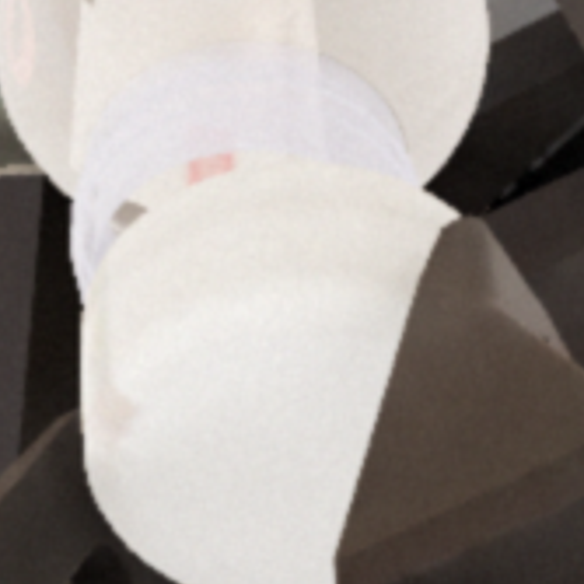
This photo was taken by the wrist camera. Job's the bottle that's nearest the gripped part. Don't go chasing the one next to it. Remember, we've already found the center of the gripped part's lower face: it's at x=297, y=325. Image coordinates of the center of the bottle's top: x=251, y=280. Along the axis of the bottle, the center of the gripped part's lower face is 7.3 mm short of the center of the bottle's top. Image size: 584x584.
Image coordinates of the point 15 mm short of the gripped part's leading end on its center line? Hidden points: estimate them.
x=303, y=431
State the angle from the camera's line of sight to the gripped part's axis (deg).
41
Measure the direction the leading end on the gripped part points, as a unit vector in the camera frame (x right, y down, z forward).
[-0.06, -0.62, 0.78]
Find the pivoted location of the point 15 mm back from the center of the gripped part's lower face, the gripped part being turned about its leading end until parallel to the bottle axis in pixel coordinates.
x=304, y=432
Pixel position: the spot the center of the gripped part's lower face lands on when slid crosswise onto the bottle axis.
x=253, y=328
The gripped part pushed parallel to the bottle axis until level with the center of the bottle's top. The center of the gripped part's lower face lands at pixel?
x=294, y=278
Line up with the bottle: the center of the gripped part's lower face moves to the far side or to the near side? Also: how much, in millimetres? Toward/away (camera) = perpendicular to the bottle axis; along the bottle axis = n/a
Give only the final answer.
0 mm
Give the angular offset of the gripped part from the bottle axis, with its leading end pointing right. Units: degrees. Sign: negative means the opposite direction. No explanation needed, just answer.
0
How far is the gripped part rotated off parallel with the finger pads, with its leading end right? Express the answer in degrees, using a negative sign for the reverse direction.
0
